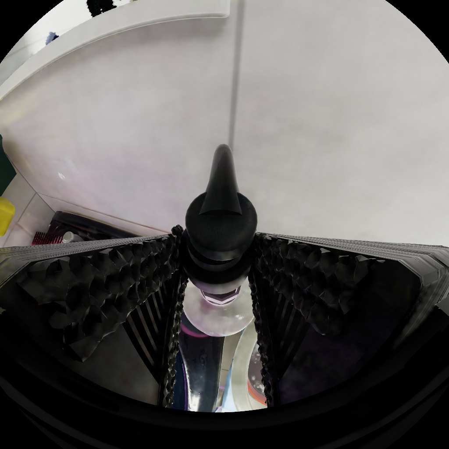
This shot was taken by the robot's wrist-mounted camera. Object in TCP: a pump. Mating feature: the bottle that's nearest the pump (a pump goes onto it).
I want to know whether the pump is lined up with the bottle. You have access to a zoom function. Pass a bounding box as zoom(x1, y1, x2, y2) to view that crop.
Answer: zoom(120, 170, 300, 350)
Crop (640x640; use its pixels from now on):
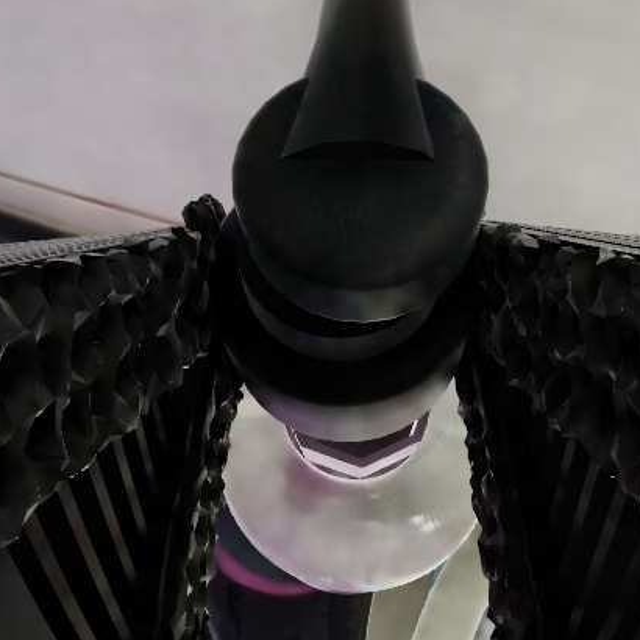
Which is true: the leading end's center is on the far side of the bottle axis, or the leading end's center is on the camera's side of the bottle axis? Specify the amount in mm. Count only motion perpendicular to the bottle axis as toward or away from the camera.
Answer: far side, 3.2 mm
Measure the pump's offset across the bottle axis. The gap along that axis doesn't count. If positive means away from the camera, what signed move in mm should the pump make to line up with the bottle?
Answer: -3.2 mm
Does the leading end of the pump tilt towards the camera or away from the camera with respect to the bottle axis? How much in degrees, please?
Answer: towards, 0.2 degrees
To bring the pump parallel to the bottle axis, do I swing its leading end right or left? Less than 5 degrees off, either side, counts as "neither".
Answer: neither
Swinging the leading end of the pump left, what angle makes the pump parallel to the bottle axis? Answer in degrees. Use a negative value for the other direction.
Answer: 1.1
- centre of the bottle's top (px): [357, 386]
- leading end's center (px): [346, 324]
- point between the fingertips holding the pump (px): [346, 267]
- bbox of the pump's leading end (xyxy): [229, 220, 463, 441]
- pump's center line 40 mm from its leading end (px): [339, 146]
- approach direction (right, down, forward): [-0.04, 0.51, 0.86]
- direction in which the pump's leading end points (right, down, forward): [-0.02, 0.51, 0.86]
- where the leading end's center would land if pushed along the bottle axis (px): [345, 366]
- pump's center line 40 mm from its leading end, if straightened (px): [349, 148]
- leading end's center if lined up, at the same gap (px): [360, 348]
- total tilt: 1.1 degrees
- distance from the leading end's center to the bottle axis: 3.7 mm
